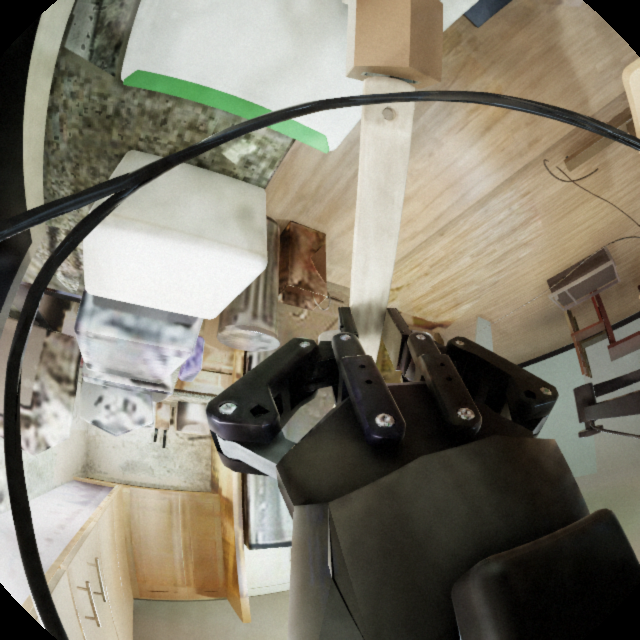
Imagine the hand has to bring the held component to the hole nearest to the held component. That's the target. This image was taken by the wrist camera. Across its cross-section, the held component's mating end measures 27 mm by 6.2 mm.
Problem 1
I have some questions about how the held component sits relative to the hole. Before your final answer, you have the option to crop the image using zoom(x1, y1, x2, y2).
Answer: zoom(310, 0, 520, 210)
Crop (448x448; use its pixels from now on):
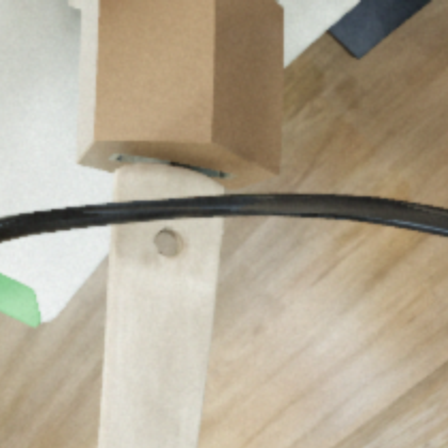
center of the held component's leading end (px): (171, 167)
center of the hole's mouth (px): (174, 165)
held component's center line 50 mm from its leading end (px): (160, 358)
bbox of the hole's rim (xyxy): [116, 155, 230, 178]
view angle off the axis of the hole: 75 deg
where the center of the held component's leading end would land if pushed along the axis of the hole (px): (172, 160)
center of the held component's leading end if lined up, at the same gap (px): (173, 173)
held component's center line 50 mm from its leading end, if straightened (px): (157, 358)
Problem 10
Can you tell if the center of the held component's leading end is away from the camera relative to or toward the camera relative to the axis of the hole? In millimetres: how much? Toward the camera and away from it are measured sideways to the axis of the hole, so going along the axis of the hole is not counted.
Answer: Unclear from this view: somewhere between 8.0 mm toward and 2.0 mm away. A closer look or another angle would help.
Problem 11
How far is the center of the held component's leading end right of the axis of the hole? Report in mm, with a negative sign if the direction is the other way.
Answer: -0.5
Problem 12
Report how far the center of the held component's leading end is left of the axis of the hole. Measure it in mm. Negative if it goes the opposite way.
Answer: 0.5
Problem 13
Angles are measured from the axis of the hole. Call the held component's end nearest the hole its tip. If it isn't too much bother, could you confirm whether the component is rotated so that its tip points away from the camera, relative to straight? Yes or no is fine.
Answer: Yes
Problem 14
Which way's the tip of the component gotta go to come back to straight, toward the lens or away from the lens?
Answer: Toward
